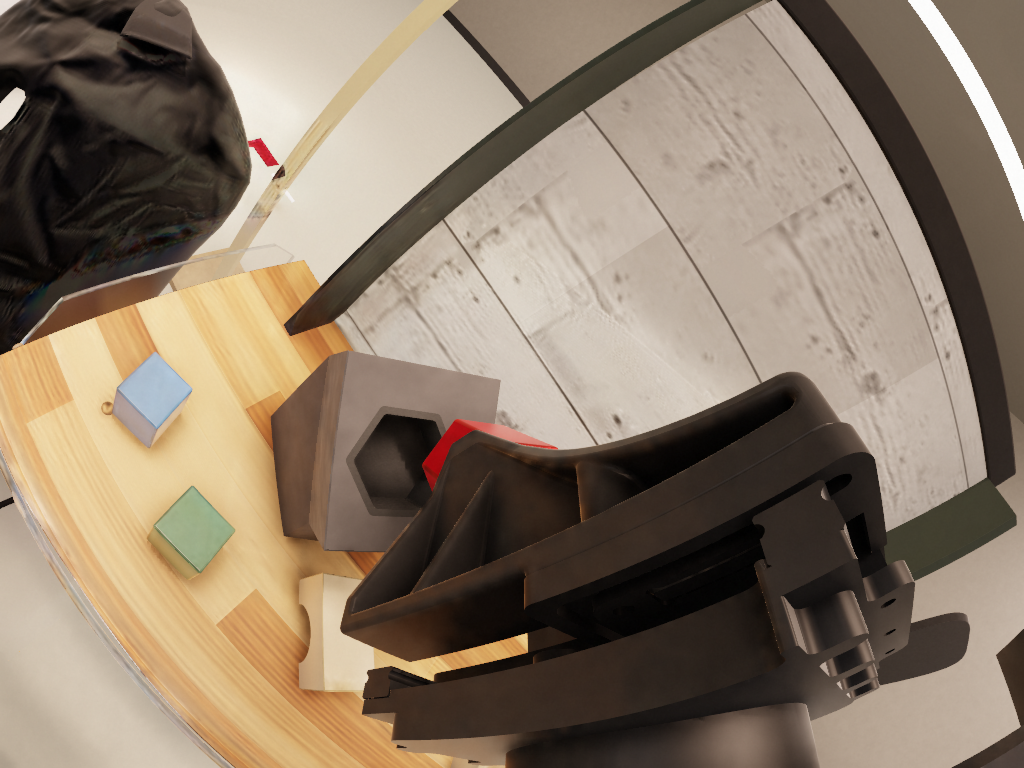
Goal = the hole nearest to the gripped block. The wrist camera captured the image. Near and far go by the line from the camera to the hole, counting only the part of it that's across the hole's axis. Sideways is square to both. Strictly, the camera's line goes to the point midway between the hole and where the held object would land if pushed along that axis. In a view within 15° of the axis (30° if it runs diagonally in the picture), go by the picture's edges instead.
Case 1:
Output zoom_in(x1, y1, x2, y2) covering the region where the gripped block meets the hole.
zoom_in(300, 360, 570, 630)
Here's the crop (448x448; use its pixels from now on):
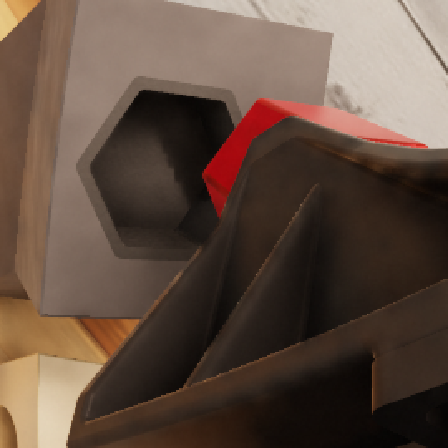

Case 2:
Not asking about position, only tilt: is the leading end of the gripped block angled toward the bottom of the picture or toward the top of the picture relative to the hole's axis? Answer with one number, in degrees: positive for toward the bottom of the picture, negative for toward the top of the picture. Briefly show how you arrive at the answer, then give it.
Leading end at [285, 177]
10 mm back along its center line: [302, 189]
If it were straight, that would be at [305, 184]
The difference has a component of 5.9 px toward the bottom of the picture
At about 4.37 px/mm, that's 5.9 / 4.37 = 1.4 mm
Its back end leans asin(1.4 / 10) = 8° that way, so its leading end points toward the top of the picture
Answer: -8

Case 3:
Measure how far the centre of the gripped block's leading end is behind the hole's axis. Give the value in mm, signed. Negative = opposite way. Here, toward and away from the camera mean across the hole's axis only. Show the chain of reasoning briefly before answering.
Leading end at [285, 177], hole at [174, 172]
Gap along the axis ≈ 25.1 mm
Pushed straight in, it lands at [240, 163]
Its miss has a component of 58.5 px away from the viewer
Scale that way ≈ 3.48 px/mm
Offset = 58.5 / 3.48 = 16.8 mm
Answer: 16.8

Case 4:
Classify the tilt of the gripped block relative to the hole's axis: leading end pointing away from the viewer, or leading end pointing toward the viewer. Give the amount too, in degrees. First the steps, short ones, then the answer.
Leading end at [285, 177]
10 mm back along its center line: [302, 189]
If it were straight, that would be at [305, 184]
The difference has a component of 1.2 px toward the viewer
At about 3.75 px/mm, that's 1.2 / 3.75 = 0.3 mm
Its back end leans asin(0.3 / 10) = 2° that way, so its leading end points away from the viewer
Answer: 2° away
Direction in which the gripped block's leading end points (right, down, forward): [-0.47, -0.11, 0.87]
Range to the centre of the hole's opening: 20.0 cm
